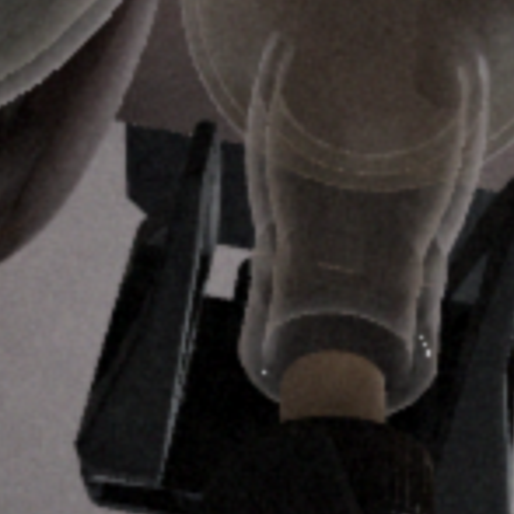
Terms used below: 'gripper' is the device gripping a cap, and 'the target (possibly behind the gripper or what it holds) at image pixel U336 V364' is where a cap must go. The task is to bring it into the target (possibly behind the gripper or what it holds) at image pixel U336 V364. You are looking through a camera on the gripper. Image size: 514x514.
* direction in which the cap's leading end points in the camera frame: [0.06, -0.83, 0.55]
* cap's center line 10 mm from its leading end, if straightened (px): (325,433)
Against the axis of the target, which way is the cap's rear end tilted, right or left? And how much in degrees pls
right, 5.4°
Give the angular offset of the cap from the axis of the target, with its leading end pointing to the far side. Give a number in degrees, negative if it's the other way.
-2.4
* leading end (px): (332,378)
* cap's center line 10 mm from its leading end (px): (332,436)
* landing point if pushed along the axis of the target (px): (334,363)
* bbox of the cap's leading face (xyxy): [281, 348, 384, 406]
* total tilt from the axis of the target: 5.9°
